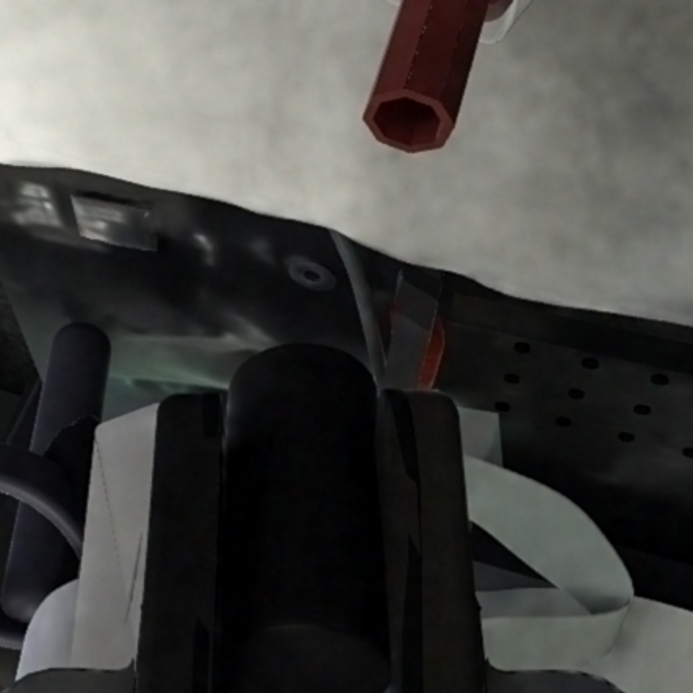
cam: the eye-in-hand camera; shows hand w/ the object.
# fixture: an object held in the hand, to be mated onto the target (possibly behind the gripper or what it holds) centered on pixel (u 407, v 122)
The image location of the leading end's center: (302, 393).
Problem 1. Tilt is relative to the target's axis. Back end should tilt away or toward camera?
away
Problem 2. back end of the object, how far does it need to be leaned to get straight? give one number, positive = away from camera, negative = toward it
+18°
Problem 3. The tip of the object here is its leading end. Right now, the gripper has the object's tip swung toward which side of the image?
Left
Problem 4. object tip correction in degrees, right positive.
13
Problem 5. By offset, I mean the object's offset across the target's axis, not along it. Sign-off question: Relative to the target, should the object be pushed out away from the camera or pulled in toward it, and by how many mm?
Out away from the camera, 4.7 mm
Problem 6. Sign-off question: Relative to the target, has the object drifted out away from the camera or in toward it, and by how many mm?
In toward the camera, 4.7 mm
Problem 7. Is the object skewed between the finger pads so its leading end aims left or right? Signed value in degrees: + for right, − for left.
1
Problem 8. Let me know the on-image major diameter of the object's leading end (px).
148 px
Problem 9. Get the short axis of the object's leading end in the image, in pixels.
100 px
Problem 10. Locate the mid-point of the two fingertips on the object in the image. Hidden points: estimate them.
(301, 455)
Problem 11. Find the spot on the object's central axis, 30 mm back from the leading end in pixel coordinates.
(302, 628)
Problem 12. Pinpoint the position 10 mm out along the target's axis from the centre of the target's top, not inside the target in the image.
(390, 178)
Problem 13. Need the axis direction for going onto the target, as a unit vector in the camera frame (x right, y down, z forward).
[0.32, -0.83, 0.46]
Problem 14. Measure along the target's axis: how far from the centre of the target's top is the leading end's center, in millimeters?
46.6 mm
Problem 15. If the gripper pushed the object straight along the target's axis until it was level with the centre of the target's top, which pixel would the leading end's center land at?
(396, 94)
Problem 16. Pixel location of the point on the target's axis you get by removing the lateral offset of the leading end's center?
(318, 416)
